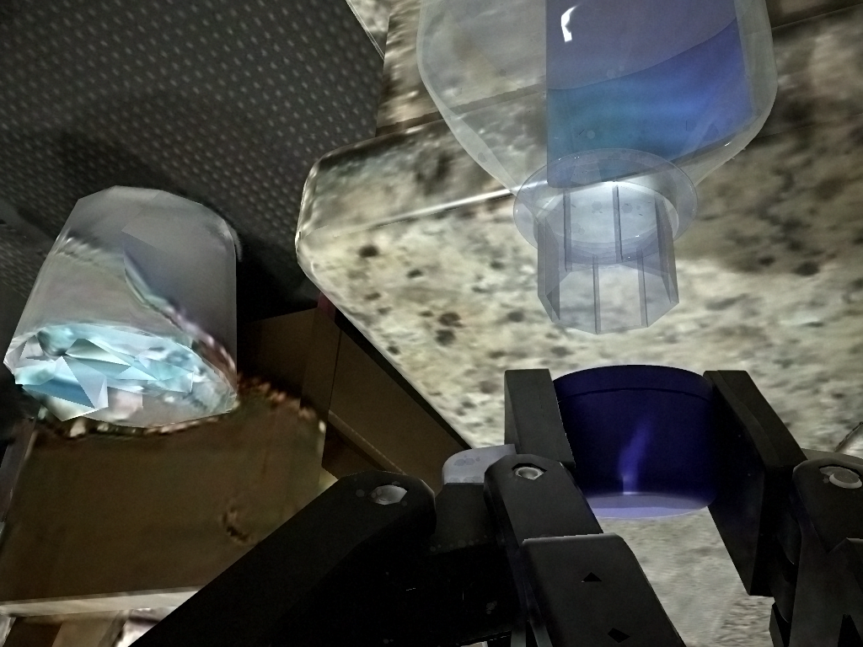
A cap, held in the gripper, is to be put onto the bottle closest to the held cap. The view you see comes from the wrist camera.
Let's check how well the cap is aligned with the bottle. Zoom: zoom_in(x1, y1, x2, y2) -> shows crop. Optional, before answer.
zoom_in(440, 220, 780, 560)
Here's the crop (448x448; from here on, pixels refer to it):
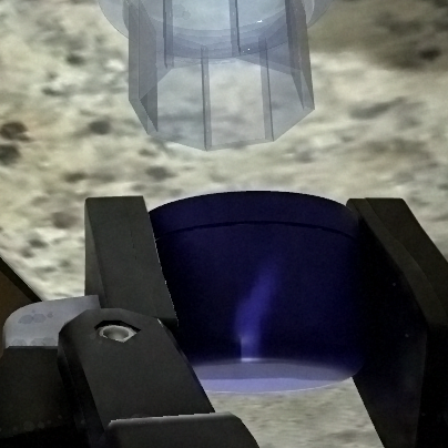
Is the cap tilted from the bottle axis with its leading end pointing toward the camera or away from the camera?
Toward
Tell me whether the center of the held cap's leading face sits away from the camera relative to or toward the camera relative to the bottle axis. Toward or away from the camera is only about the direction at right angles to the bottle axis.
Away
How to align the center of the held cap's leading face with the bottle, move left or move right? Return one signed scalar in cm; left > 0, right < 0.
0.23
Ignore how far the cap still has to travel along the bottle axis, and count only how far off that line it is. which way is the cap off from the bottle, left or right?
right
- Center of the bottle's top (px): x=221, y=104
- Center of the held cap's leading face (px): x=245, y=224
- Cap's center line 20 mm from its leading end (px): x=252, y=373
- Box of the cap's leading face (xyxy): [136, 190, 357, 253]
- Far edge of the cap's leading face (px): x=246, y=253
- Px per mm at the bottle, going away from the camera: 4.2
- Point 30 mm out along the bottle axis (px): x=231, y=320
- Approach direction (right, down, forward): [0.06, -0.85, 0.52]
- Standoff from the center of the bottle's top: 1.02 cm
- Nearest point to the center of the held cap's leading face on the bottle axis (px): x=224, y=173
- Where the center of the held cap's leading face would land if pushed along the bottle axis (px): x=241, y=159
